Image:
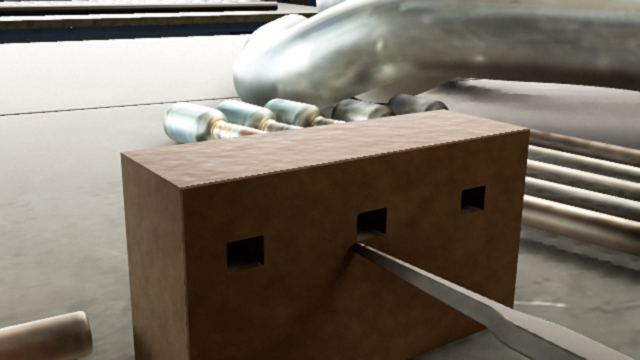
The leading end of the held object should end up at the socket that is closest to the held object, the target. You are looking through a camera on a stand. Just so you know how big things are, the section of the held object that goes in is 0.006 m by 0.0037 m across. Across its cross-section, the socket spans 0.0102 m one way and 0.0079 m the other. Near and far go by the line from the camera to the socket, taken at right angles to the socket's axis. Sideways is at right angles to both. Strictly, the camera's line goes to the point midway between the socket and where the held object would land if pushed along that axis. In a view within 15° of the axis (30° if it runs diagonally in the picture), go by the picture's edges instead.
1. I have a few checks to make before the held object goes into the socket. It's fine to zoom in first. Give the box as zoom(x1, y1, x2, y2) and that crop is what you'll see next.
zoom(300, 180, 430, 310)
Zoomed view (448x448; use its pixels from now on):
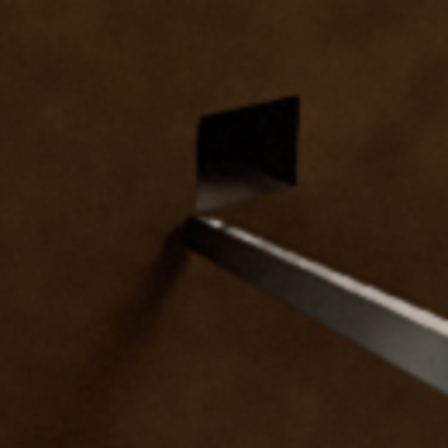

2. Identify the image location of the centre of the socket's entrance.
(248, 152)

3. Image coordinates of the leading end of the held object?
(192, 229)

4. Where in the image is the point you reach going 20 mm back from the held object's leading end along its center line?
(365, 314)

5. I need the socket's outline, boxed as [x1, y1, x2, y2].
[195, 94, 299, 212]

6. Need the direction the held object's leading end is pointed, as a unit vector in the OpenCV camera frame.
[-0.58, -0.23, 0.78]

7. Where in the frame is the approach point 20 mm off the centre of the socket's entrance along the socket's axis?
(420, 231)

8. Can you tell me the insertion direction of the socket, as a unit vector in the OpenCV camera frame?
[-0.57, -0.24, 0.79]

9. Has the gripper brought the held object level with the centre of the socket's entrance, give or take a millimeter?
yes

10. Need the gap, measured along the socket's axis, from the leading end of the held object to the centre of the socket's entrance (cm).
0.06 cm

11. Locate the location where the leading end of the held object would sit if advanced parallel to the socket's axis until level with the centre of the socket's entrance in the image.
(188, 227)

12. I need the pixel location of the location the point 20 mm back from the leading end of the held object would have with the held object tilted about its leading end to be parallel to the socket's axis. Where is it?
(362, 315)

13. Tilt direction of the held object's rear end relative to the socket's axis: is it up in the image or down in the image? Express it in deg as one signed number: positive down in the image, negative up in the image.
0

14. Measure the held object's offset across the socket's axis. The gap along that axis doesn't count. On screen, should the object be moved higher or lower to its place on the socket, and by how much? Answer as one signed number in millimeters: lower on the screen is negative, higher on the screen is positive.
+7.3 mm

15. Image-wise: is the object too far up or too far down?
Too far down

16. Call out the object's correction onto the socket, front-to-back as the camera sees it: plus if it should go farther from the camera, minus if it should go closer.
+2.4 mm

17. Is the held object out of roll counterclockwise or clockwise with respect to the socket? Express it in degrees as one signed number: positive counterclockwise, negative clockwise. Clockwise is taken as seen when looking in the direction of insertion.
-21

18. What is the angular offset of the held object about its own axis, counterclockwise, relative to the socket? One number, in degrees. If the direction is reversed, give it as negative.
-21

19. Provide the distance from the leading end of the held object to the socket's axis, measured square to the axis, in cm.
0.77 cm
